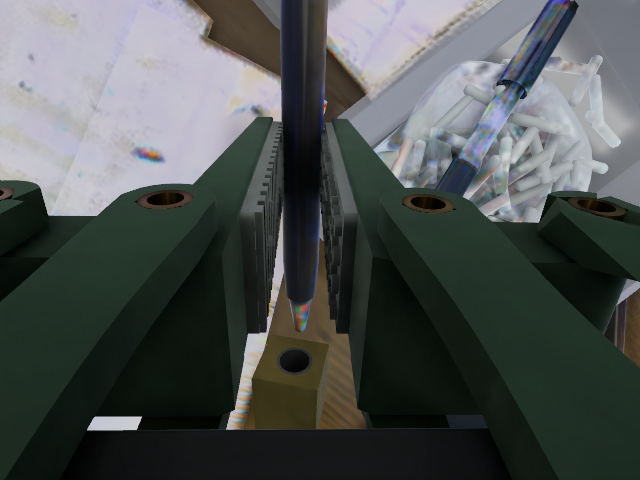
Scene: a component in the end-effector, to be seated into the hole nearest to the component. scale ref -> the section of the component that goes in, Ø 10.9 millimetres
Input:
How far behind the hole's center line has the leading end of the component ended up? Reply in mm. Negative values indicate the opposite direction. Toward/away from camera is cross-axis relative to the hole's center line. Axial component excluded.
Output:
3.7
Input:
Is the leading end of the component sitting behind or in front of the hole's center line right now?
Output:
behind
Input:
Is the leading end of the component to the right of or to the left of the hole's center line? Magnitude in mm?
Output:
right, 2.0 mm
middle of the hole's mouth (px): (294, 360)
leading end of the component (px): (300, 332)
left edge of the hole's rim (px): (279, 360)
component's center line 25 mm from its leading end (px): (300, 277)
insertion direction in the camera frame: [-0.03, 0.86, 0.52]
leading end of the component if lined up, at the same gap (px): (294, 339)
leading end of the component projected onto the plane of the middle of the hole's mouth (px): (299, 353)
